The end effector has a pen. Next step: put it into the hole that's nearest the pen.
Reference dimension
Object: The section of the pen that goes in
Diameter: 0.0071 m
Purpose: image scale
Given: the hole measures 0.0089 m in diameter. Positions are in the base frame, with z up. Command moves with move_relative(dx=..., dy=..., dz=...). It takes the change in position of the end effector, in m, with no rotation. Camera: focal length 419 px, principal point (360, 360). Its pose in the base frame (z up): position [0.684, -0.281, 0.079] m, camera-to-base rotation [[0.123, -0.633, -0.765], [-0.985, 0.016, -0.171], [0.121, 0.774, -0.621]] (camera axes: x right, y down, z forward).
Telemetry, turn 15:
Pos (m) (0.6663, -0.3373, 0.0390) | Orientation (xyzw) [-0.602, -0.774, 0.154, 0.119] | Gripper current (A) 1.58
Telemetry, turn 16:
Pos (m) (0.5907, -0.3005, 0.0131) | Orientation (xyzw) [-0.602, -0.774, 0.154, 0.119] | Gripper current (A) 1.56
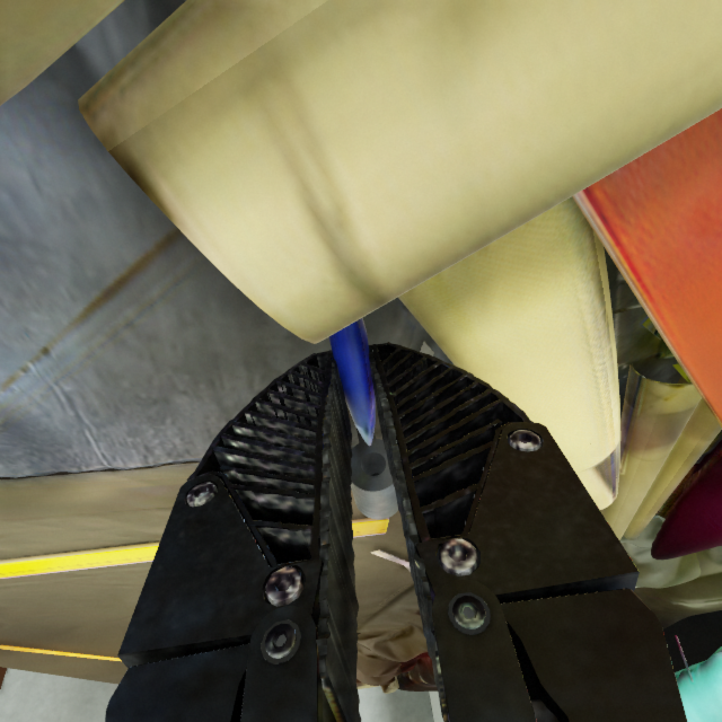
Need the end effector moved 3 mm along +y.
move_relative(dx=0.0000, dy=0.0030, dz=0.0000)

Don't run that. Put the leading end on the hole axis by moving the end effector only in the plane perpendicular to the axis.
move_relative(dx=0.0001, dy=-0.0003, dz=0.0058)
